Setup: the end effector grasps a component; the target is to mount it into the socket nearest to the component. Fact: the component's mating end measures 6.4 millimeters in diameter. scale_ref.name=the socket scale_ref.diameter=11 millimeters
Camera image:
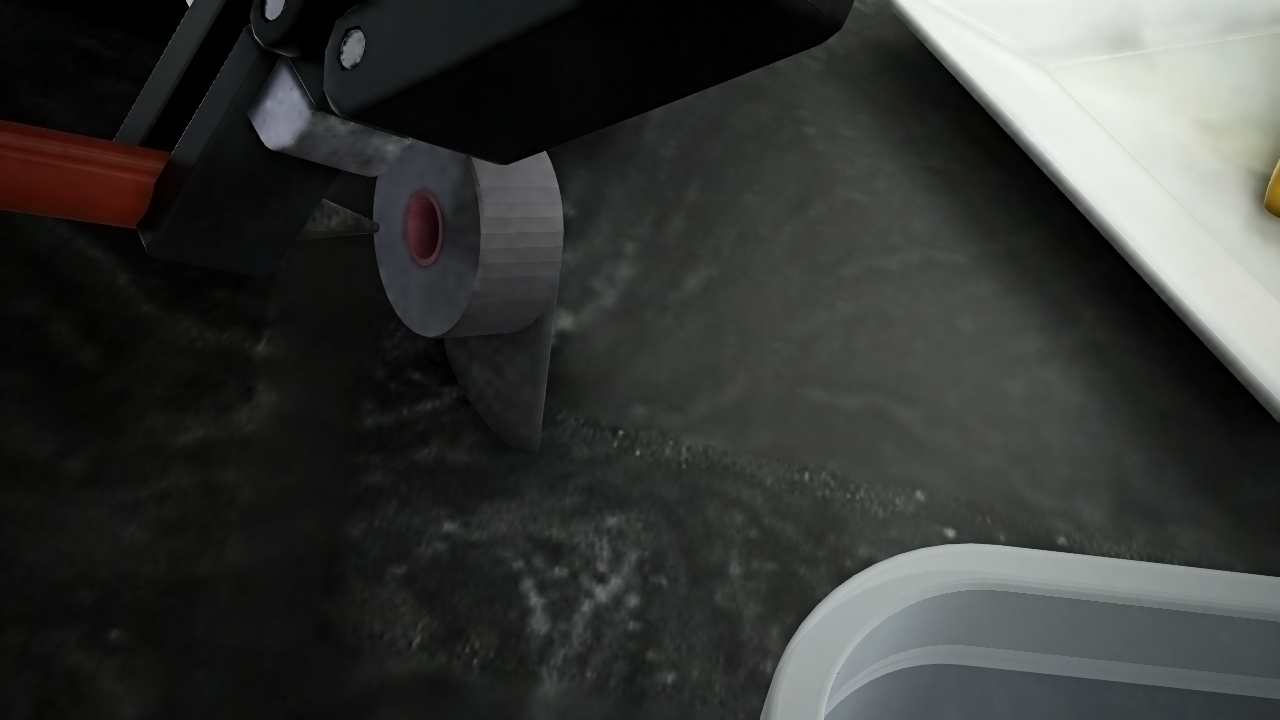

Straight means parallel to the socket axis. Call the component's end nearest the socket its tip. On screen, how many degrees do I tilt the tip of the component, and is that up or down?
9°, up

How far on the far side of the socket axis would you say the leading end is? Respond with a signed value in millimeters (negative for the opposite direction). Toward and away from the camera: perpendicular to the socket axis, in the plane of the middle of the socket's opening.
2

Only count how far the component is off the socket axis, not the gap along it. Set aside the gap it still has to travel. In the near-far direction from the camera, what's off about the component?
It's too far from the camera.

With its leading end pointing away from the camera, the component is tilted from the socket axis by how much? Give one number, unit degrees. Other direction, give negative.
9

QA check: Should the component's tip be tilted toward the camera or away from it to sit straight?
The tip should be tilted 9° toward the camera.

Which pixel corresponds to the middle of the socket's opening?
[423, 227]

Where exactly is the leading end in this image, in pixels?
[378, 228]

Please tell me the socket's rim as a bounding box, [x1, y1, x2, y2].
[408, 196, 438, 259]

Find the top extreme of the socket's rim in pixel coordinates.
[422, 195]

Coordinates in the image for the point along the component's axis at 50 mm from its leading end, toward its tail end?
[89, 179]

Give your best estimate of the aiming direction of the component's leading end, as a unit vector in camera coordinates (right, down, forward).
[0.67, 0.06, 0.74]

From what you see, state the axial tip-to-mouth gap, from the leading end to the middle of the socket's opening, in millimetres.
8 mm

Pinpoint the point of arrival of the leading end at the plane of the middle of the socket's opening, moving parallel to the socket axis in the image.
[418, 227]
